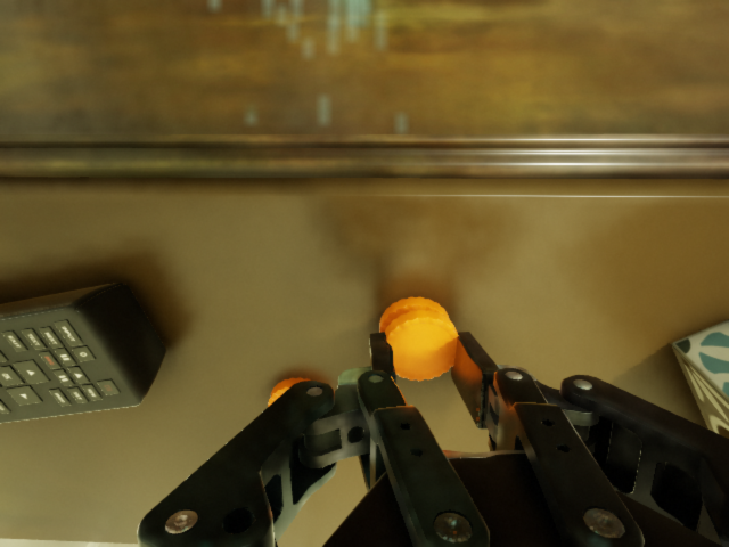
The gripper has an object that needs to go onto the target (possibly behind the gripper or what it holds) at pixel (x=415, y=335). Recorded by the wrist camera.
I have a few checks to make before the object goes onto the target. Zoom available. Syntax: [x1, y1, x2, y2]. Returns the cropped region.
[360, 280, 480, 400]
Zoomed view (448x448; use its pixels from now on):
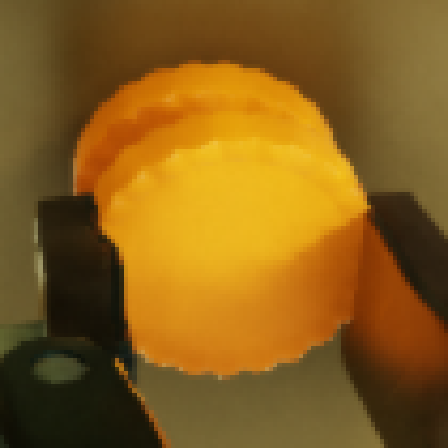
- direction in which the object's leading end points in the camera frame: [-0.03, -0.45, 0.89]
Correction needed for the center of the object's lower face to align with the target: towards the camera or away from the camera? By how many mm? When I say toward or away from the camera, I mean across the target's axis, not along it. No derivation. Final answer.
away, 2.2 mm
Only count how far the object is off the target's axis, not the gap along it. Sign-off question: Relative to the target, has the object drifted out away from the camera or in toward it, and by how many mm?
In toward the camera, 2.2 mm
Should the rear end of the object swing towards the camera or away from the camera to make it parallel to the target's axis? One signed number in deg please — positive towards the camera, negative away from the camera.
-2
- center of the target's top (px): (208, 205)
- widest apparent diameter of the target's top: 271 px
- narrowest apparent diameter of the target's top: 215 px
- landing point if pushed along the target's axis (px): (218, 190)
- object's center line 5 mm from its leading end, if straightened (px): (226, 257)
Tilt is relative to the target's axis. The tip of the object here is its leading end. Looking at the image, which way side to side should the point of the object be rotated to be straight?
Right
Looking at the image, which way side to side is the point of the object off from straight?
Left
